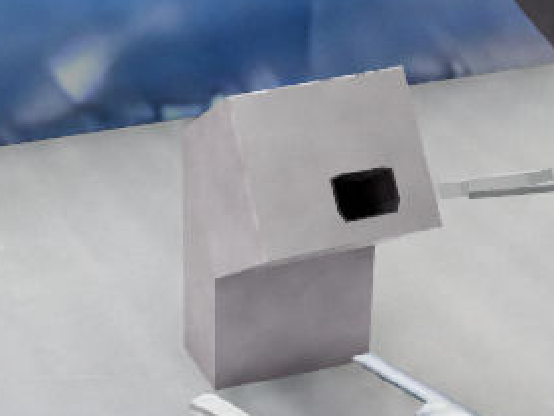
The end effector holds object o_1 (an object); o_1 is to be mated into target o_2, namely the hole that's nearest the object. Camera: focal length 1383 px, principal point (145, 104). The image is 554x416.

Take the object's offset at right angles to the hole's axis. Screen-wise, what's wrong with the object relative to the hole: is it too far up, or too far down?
It's too far down on the screen.
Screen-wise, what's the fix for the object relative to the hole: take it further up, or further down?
Take it further up on the screen.
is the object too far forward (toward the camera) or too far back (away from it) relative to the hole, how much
too far back, 3.3 mm
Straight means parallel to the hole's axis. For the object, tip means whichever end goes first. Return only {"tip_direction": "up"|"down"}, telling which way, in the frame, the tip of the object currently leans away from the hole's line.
{"tip_direction": "up"}
